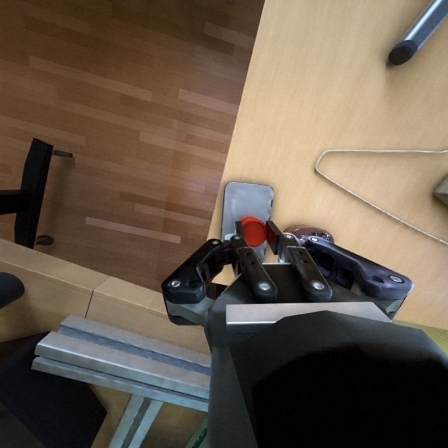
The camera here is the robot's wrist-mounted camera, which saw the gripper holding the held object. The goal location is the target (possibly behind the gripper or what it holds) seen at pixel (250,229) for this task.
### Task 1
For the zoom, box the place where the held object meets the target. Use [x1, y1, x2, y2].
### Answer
[190, 190, 290, 290]
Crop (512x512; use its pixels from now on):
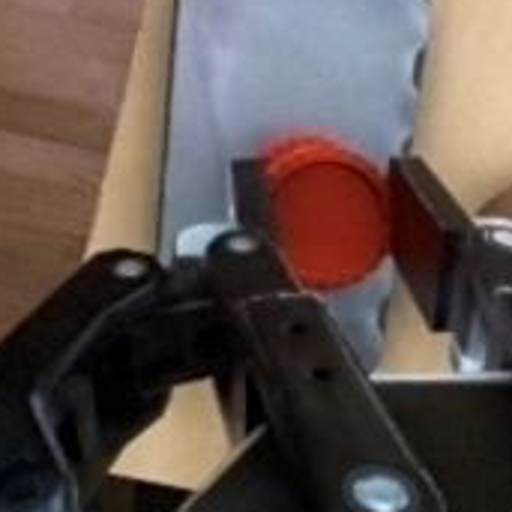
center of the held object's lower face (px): (320, 216)
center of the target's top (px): (307, 200)
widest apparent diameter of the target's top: 129 px
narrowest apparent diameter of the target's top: 120 px
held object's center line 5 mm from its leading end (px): (324, 219)
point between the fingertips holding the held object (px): (321, 193)
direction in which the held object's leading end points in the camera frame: [0.02, -0.09, 1.00]
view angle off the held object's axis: 13°
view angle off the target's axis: 20°
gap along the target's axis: 18.2 mm
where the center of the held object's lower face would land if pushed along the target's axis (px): (303, 194)
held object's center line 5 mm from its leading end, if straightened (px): (325, 222)
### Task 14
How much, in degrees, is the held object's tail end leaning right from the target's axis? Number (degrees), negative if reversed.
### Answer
-3
